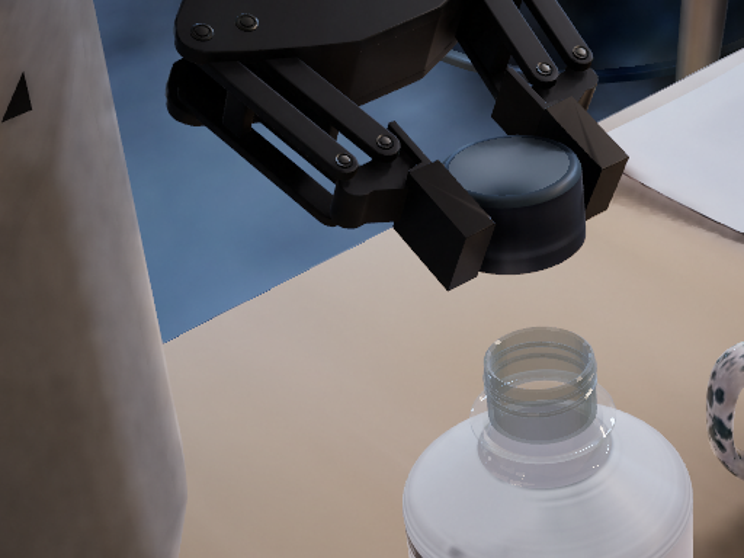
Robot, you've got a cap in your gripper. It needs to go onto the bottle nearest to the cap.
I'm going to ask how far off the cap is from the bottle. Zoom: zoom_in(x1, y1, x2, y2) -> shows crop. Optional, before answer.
zoom_in(340, 110, 690, 460)
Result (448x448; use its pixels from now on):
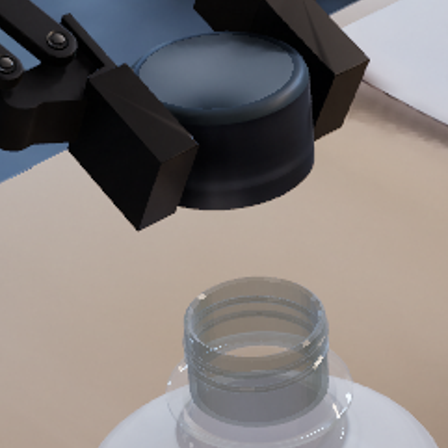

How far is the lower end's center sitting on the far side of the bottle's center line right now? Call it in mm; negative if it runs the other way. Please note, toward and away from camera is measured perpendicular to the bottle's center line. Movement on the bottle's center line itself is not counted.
1.7

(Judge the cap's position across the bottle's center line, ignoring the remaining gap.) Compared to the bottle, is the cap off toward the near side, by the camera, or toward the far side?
Toward the far side, 1.7 mm.

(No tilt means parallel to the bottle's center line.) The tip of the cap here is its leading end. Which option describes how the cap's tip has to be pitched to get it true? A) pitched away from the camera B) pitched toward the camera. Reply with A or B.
A

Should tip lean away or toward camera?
away

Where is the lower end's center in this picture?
(222, 163)

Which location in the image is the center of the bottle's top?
(254, 316)

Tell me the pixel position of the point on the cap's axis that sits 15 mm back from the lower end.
(216, 84)

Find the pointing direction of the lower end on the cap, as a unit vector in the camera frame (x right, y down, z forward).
[0.10, 0.85, 0.52]

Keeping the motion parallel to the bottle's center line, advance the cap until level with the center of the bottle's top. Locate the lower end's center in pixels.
(233, 311)
